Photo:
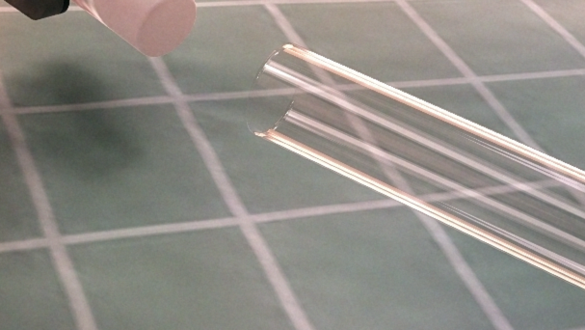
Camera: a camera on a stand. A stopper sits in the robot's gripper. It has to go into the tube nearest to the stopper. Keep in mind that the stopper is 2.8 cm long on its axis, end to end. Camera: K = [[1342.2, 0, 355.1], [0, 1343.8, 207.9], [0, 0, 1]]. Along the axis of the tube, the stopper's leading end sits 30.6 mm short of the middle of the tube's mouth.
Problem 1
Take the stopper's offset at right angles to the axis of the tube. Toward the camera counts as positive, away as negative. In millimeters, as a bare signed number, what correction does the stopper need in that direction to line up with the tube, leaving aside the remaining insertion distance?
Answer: 4
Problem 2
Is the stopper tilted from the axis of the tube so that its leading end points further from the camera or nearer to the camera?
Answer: Nearer
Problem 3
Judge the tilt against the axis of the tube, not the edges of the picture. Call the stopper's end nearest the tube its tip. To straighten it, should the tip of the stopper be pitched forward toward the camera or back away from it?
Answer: The tip should be pitched back away from the camera.
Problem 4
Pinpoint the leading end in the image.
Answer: (168, 26)
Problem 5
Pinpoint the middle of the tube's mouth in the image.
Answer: (274, 88)
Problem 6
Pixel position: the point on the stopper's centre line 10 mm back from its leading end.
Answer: (139, 1)
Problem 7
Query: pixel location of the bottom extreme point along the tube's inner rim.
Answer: (255, 130)
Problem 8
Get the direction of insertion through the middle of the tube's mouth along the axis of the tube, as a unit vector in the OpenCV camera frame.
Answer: [0.84, 0.40, -0.36]
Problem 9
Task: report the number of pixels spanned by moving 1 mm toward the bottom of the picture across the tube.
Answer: 5.0
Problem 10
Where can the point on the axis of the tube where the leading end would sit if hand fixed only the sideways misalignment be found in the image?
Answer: (153, 34)
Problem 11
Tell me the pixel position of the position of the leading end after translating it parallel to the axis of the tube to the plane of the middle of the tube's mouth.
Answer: (288, 80)
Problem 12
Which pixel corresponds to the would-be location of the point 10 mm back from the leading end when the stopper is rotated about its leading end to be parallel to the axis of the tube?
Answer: (131, 10)
